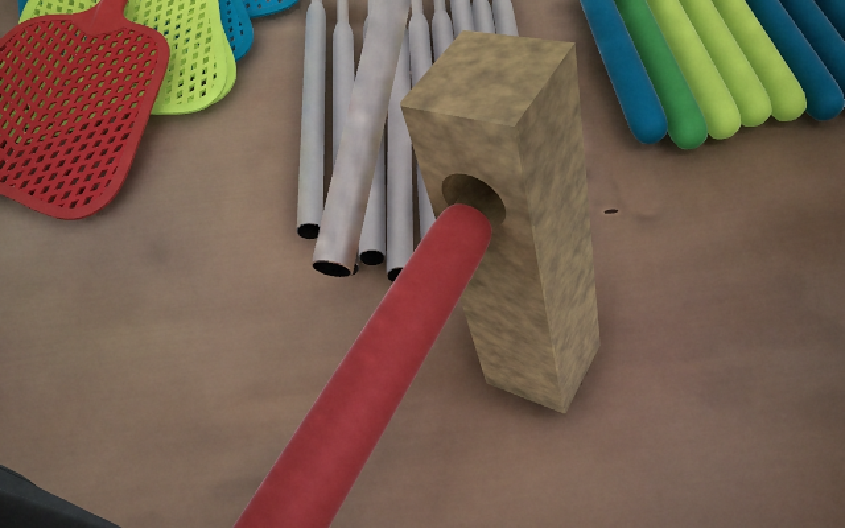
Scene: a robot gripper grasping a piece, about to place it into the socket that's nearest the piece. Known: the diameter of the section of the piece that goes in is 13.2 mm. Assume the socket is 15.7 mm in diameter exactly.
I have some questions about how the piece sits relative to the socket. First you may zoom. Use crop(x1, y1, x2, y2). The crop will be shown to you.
crop(270, 50, 600, 380)
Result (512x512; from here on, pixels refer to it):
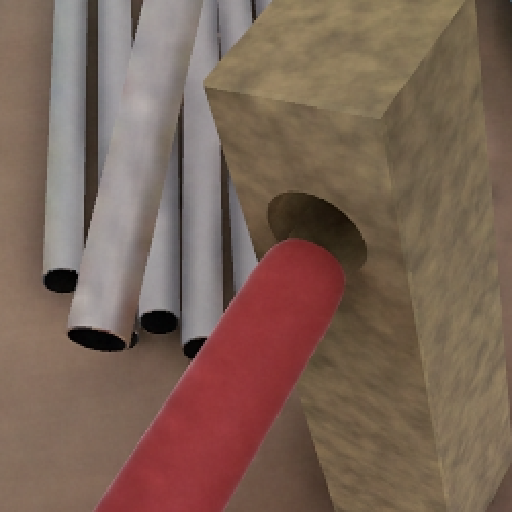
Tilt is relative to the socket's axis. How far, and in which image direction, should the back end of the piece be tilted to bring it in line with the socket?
3° to the left
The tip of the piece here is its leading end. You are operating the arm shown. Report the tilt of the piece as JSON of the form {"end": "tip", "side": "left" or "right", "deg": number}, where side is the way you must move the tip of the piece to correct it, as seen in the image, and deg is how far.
{"end": "tip", "side": "right", "deg": 3}
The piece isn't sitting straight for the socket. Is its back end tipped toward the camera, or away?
Toward
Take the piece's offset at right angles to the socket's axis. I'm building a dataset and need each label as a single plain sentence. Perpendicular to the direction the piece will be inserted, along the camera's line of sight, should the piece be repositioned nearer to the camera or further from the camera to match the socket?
It should be repositioned nearer to the camera.
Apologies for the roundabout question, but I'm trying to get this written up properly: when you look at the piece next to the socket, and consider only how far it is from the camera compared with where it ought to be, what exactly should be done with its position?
Move it closer to the camera
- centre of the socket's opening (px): (316, 234)
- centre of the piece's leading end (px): (310, 265)
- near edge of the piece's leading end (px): (325, 244)
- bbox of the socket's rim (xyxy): [267, 191, 367, 276]
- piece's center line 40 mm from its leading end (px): (172, 490)
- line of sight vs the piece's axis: 55 deg
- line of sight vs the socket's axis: 55 deg
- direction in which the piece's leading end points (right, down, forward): [0.46, -0.73, 0.50]
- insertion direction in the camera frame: [0.51, -0.71, 0.48]
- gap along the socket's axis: 1.2 mm
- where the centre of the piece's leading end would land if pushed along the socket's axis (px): (314, 259)
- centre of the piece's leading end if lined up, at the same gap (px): (312, 240)
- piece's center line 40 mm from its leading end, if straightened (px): (157, 484)
